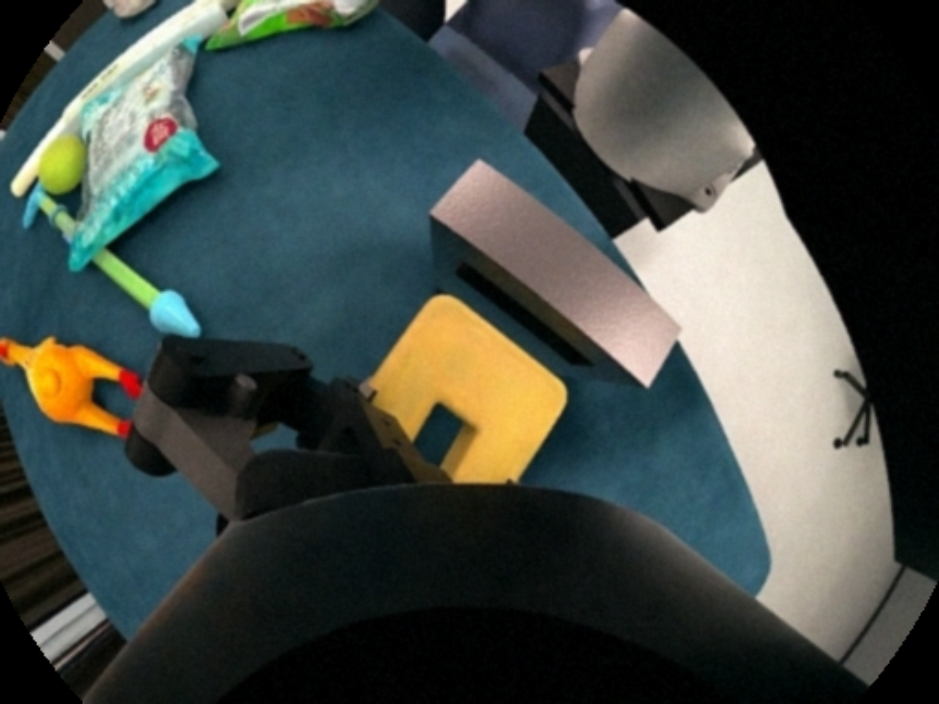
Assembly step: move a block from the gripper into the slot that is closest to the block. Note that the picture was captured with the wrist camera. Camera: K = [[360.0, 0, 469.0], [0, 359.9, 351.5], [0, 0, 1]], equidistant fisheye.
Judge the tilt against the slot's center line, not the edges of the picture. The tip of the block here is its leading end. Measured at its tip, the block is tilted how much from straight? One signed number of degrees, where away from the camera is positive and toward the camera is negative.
+6°
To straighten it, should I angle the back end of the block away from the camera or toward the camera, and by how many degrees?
Away from the camera, 6 degrees
